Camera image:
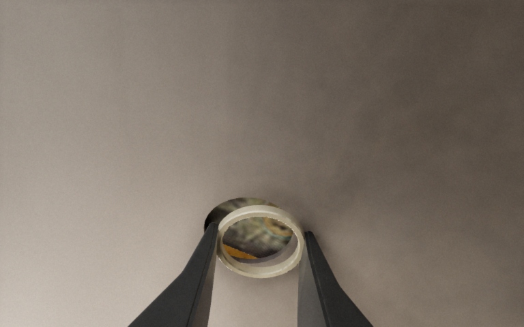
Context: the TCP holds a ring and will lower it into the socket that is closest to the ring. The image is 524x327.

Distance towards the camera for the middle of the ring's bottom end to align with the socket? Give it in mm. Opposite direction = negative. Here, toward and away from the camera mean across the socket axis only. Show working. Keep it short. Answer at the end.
Leading end at (260, 239), socket at (248, 232)
Gap along the axis ≈ 1.7 mm
Pushed straight in, it lands at (260, 236)
Its miss has a component of 3.3 px farther from the camera
Scale that way ≈ 2.14 px/mm
Offset = 3.3 / 2.14 = 1.5 mm
So: 1.5
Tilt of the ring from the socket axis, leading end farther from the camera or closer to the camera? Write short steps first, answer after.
If it were straight, the ring would be seen about 45° from end-on
It's seen about 43° from end-on
Its rear end leans 45 - 43 = 2° closer to the camera, so its leading end points farther from the camera
So: farther
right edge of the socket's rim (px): (293, 235)
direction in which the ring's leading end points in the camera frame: [0.02, -0.54, 0.84]
